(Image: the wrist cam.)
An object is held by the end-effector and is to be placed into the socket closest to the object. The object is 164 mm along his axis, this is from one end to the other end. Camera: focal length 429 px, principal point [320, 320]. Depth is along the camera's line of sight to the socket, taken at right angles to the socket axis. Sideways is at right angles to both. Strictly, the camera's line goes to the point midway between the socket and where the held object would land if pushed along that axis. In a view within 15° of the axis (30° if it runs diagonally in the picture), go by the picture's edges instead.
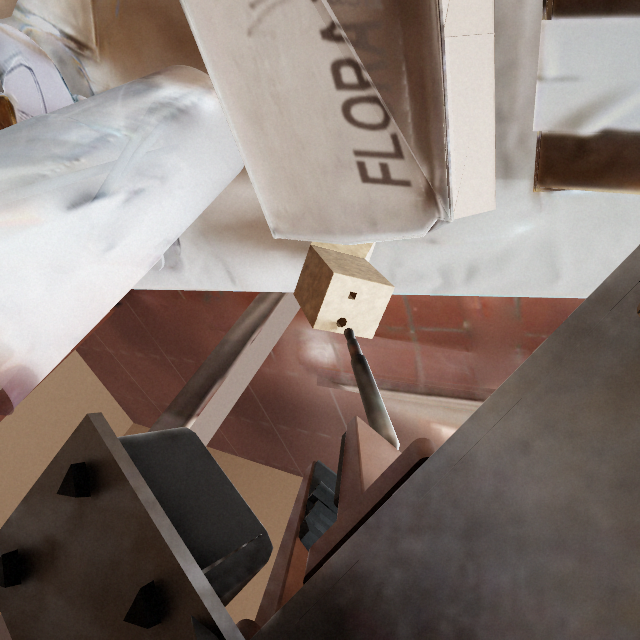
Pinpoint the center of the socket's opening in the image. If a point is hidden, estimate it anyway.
[341, 322]

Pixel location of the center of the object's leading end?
[348, 332]

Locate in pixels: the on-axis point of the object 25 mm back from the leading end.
[353, 346]

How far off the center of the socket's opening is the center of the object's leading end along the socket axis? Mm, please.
10.6 mm

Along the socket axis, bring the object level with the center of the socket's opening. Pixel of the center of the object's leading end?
[343, 324]

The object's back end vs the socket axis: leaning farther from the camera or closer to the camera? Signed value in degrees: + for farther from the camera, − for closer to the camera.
-17

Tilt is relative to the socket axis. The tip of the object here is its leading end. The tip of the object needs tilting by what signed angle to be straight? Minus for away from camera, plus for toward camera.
+17°

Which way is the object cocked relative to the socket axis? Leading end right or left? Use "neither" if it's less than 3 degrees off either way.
Right

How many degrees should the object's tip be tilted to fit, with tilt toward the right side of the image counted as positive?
-6°

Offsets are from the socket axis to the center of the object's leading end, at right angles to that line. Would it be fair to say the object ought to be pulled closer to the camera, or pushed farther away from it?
pulled

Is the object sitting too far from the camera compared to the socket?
Yes
